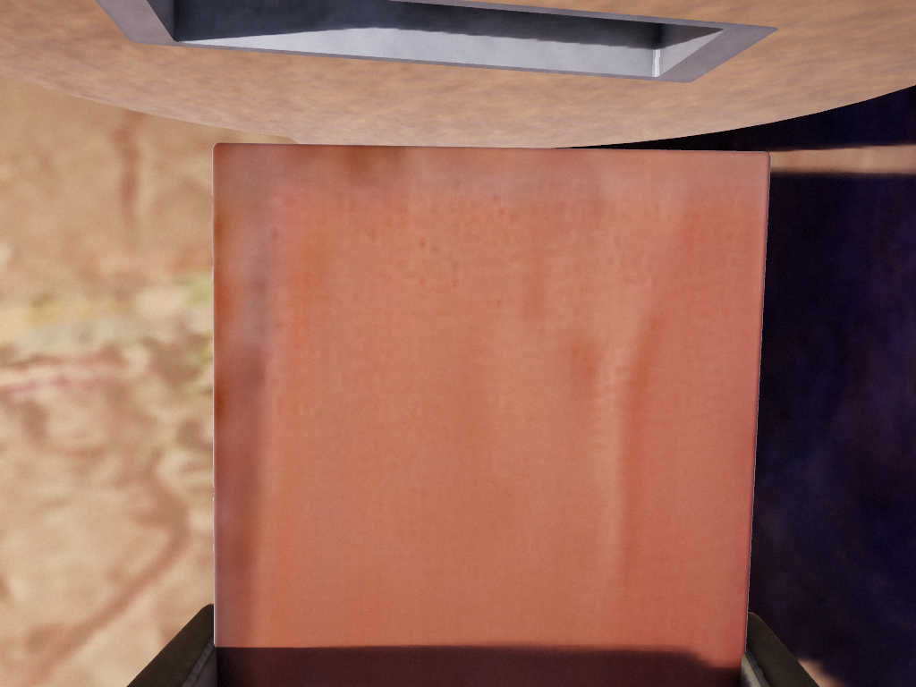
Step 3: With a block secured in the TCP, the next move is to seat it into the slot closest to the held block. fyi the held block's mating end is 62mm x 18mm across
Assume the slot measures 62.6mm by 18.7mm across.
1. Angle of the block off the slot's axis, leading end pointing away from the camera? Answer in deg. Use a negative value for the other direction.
-1
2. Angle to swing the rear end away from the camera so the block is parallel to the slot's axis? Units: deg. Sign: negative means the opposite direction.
-1
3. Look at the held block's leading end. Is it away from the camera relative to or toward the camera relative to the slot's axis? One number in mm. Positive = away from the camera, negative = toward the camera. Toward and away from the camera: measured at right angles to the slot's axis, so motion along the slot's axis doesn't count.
+3
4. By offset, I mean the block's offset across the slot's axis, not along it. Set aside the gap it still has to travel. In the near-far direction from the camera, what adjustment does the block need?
Move it nearer the camera.
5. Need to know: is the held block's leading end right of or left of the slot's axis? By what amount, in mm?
6 mm right
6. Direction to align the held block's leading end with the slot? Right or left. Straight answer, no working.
left
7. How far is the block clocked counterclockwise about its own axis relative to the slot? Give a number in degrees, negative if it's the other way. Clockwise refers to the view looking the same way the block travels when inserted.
+10
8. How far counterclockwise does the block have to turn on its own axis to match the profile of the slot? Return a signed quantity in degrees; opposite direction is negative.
-10
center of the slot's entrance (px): (437, 35)
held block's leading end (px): (488, 159)
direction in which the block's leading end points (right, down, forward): [0.02, -1.00, -0.07]
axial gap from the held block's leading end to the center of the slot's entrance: 14 mm
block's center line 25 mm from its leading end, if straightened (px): (482, 363)
